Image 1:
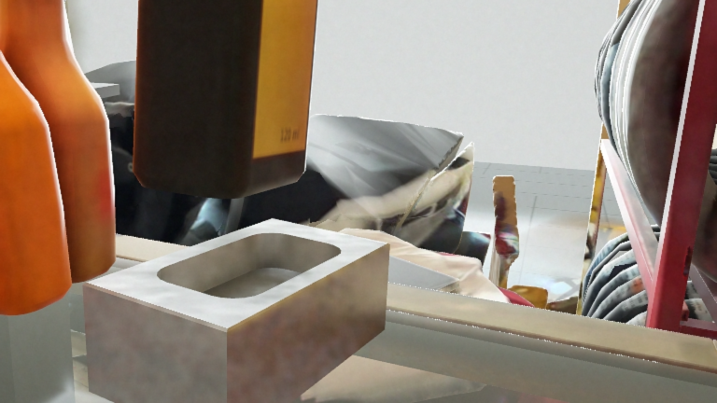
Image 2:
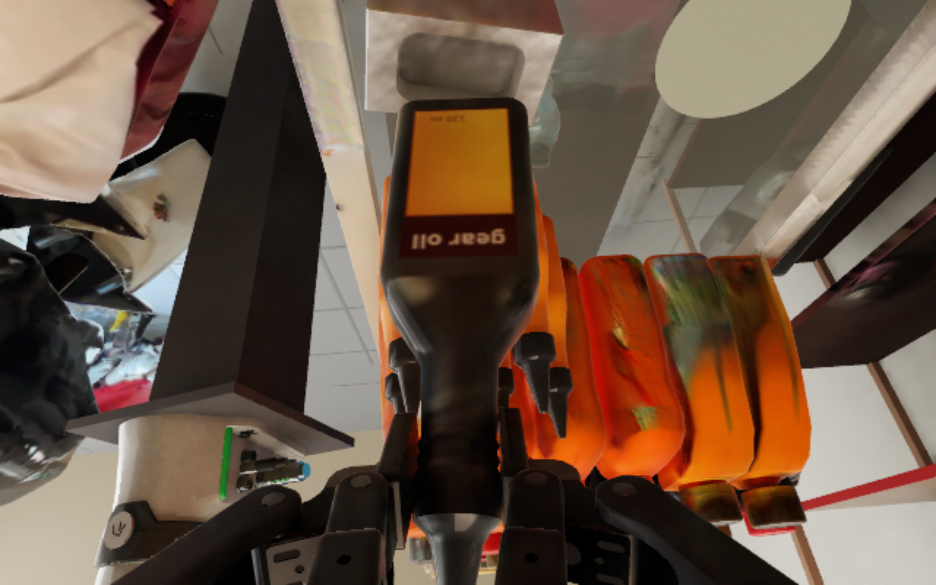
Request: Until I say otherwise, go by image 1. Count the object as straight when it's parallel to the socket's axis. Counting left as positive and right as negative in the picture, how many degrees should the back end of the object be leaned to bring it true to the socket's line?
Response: 3°

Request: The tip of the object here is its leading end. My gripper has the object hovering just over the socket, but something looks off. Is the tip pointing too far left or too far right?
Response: Too far left.

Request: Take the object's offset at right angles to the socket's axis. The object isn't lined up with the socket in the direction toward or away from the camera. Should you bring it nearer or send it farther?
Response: Nearer

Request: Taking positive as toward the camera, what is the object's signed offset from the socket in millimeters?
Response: -5.2 mm

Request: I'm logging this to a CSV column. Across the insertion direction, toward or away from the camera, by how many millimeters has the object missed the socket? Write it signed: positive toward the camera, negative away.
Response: -5.2

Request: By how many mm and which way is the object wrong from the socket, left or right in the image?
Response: 9.1 mm left

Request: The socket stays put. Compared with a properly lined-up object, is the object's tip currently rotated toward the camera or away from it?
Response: The tip is rotated 3° toward the camera.

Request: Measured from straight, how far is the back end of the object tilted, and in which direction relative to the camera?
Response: 3°, away from the camera

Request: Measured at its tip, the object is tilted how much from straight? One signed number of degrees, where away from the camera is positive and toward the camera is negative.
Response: -3°
